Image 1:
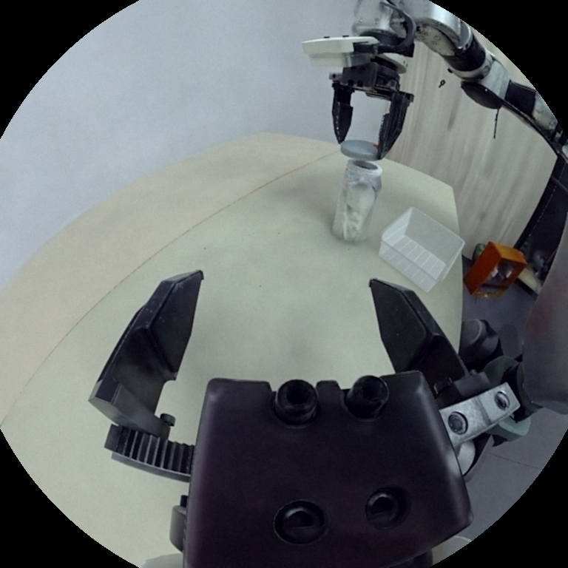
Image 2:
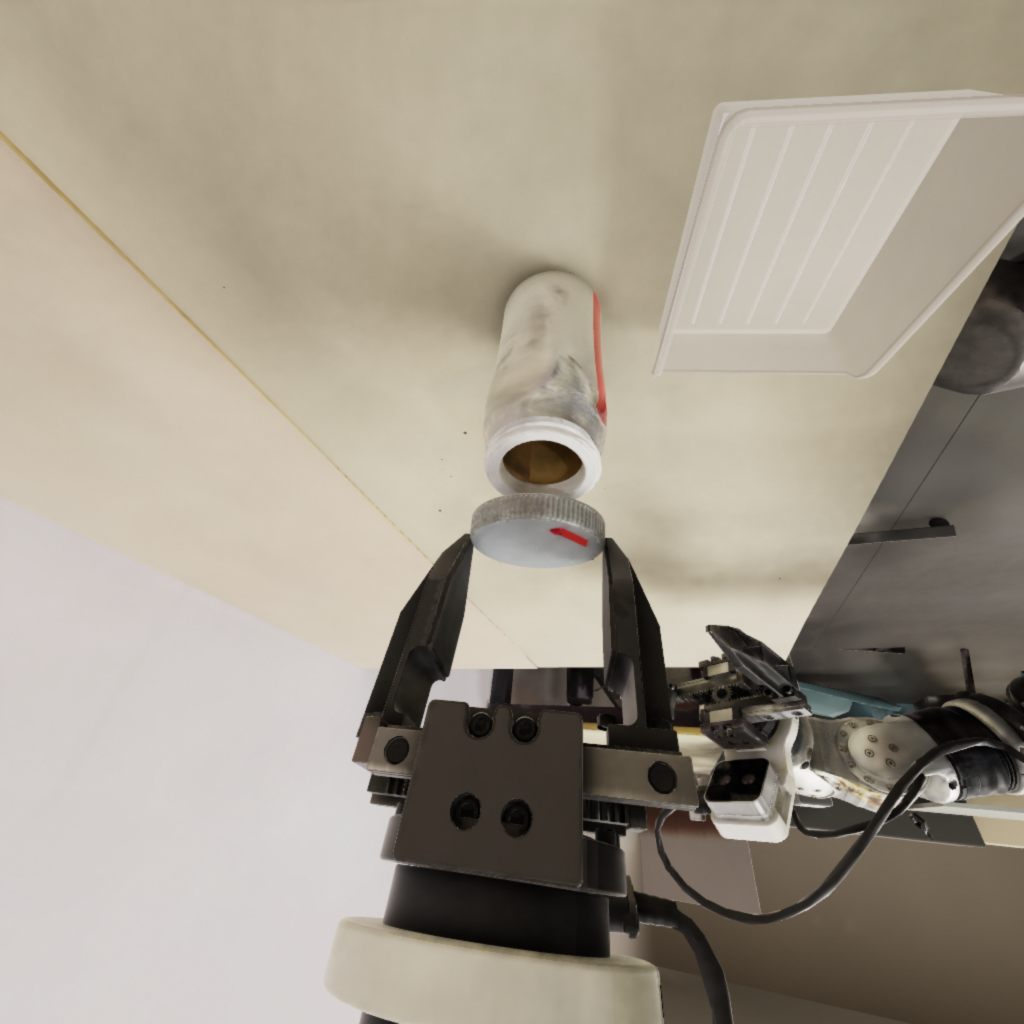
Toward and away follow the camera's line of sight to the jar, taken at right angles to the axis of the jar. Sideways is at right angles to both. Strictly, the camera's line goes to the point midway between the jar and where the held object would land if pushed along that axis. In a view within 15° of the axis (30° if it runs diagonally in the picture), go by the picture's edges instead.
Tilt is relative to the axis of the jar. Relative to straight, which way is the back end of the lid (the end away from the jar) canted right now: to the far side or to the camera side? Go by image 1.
Camera side
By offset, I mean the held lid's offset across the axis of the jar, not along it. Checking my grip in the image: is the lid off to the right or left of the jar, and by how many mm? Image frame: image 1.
Left, 6.1 mm
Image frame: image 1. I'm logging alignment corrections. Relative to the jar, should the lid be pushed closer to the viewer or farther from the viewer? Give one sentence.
It should be pushed farther from the viewer.
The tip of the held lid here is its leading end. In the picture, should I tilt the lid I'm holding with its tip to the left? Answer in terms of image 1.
Yes
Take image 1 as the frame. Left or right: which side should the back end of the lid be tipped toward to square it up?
Right
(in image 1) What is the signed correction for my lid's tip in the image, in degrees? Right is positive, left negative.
-4°
